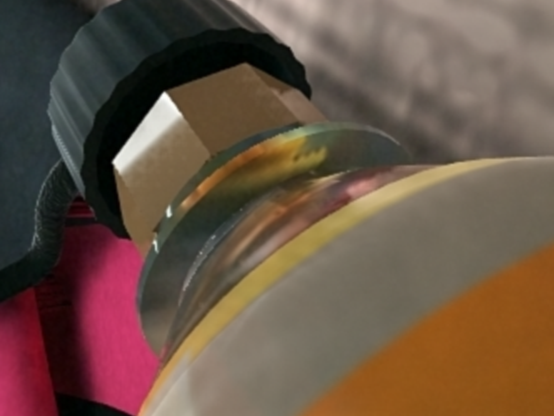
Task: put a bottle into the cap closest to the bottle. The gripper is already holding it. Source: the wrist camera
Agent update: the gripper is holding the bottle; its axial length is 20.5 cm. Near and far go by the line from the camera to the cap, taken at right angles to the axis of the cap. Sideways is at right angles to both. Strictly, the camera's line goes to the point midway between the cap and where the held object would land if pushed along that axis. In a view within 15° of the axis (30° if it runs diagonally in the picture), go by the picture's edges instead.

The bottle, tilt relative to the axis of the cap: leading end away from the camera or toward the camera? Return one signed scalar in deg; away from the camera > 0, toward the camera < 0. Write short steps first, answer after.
If it were straight, the bottle would be seen about 46° from end-on
It's seen about 48° from end-on
Its tail end leans 48 - 46 = 2° away from the camera, so its leading end points toward the camera
So: -2
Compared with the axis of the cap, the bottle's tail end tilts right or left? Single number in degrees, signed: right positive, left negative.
-2
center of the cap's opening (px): (203, 142)
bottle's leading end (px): (212, 156)
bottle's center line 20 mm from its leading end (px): (300, 278)
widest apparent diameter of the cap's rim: 227 px
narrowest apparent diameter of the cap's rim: 162 px
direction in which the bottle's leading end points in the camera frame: [-0.41, -0.48, 0.78]
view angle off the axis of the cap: 45°
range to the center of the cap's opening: 10.1 cm
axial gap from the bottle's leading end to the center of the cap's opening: 2.7 mm
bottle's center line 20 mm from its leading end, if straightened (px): (303, 269)
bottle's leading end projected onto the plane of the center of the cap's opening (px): (202, 144)
